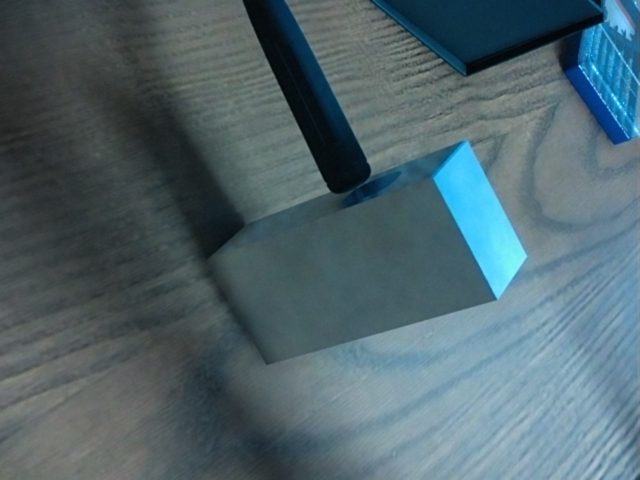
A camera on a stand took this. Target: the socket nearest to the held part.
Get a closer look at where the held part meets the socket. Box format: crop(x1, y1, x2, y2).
crop(230, 60, 440, 270)
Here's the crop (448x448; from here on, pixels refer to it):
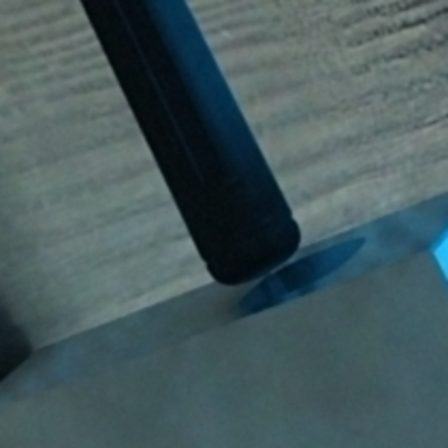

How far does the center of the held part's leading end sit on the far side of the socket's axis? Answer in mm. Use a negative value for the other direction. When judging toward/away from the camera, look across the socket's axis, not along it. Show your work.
Leading end at [264, 272], socket at [301, 272]
Gap along the axis ≈ 2.1 mm
Pushed straight in, it lands at [271, 284]
Its miss has a component of 4.2 px to the far side
Scale that way ≈ 1.29 px/mm
Offset = 4.2 / 1.29 = 3.3 mm
So: +3.3

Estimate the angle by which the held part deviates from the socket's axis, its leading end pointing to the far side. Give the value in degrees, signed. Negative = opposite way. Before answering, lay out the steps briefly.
If it were straight, the held part would be seen about 79° from end-on
It's seen about 99° from end-on
Its tail end leans 99 - 79 = 20° to the far side, so its leading end points to the near side
So: -20

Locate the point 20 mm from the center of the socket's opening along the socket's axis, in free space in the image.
[241, 161]

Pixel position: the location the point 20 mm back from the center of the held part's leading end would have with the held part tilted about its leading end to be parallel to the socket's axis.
[204, 162]
